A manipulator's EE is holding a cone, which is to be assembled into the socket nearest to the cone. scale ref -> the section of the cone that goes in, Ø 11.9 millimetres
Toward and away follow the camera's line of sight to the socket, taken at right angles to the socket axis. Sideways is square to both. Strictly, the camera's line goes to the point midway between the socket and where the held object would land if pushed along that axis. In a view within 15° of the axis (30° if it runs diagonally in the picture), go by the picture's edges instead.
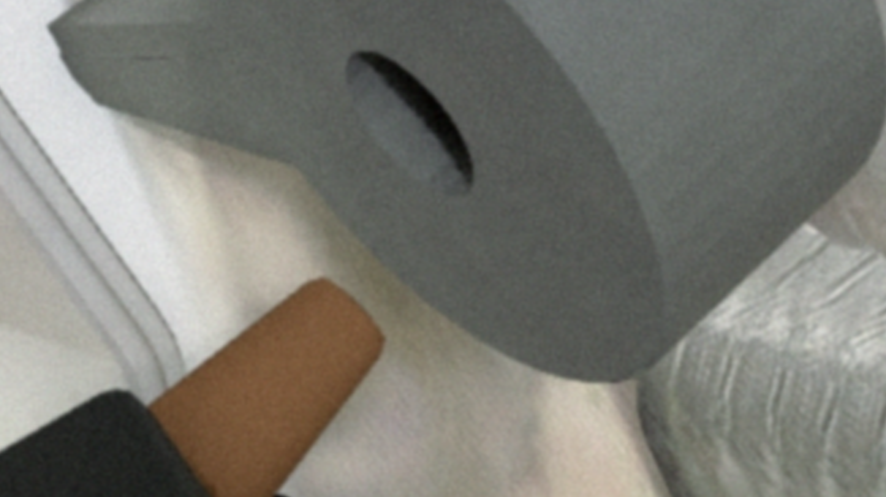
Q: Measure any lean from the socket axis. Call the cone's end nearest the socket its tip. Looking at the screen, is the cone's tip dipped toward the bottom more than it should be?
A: No

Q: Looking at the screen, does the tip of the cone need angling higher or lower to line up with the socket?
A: Lower

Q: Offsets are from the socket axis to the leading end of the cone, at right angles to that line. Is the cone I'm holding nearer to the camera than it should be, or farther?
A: It's nearer than it should be.

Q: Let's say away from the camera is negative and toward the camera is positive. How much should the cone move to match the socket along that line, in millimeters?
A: -2.2 mm

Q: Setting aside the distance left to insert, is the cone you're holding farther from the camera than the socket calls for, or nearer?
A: Nearer

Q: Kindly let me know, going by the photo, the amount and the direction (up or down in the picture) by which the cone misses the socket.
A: Down, 8.0 mm

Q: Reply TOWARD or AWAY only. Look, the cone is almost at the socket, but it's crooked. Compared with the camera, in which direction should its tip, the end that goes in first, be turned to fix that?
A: AWAY

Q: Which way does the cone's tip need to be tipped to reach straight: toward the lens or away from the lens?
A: Away from the lens, by 11.6°.
